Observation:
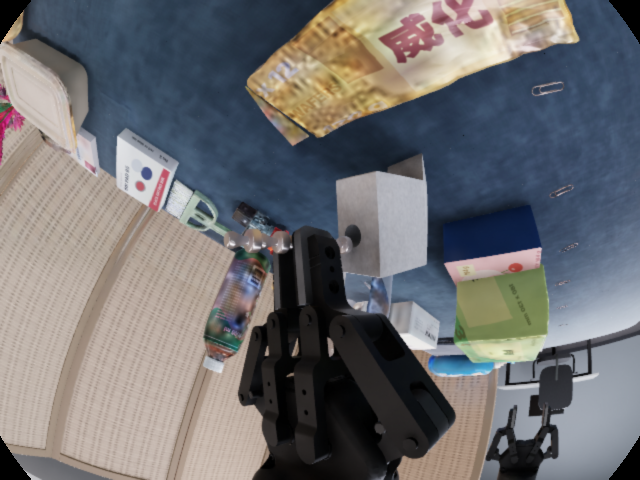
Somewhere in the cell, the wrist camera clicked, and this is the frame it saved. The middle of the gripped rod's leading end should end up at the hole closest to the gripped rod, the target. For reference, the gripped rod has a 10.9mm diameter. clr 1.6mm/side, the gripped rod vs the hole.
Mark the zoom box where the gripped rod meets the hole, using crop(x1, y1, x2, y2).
crop(310, 190, 410, 290)
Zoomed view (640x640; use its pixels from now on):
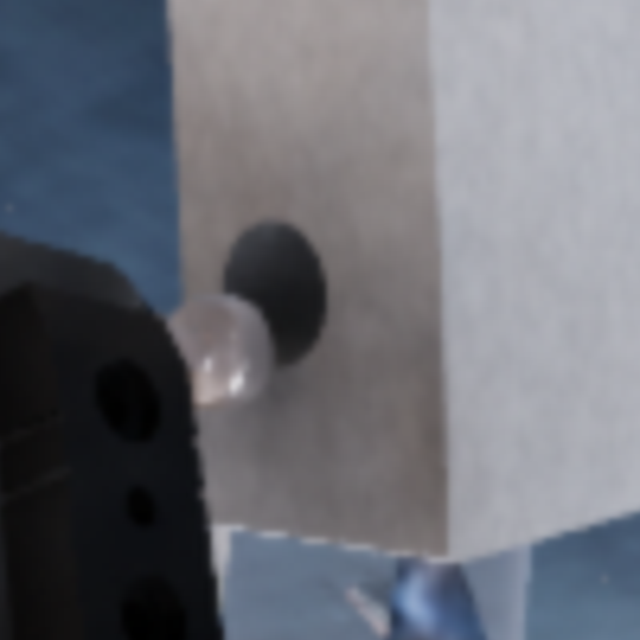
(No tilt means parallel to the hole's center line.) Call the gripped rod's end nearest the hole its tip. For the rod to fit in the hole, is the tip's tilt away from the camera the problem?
Yes
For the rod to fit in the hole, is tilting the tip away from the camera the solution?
No
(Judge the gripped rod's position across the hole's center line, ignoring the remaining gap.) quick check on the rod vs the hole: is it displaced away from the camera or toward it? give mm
away from the camera, 3.8 mm
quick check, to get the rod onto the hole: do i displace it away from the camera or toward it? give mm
toward the camera, 3.8 mm
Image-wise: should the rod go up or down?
Up
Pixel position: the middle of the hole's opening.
(273, 294)
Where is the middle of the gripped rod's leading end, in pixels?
(231, 353)
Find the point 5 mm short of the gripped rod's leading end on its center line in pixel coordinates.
(198, 351)
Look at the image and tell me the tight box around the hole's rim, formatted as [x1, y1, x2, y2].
[222, 220, 327, 367]
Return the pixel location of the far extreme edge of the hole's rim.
(223, 300)
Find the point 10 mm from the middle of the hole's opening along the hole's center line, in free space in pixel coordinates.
(196, 301)
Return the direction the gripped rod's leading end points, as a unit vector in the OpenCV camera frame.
[0.72, 0.04, 0.70]
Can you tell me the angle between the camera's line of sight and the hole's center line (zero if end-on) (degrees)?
45°
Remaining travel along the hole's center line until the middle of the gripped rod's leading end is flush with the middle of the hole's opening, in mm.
2.6 mm
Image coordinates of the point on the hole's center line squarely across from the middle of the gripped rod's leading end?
(253, 296)
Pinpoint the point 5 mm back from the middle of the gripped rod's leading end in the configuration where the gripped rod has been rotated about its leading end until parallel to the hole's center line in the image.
(193, 357)
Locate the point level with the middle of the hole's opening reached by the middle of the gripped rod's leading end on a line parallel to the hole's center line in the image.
(251, 351)
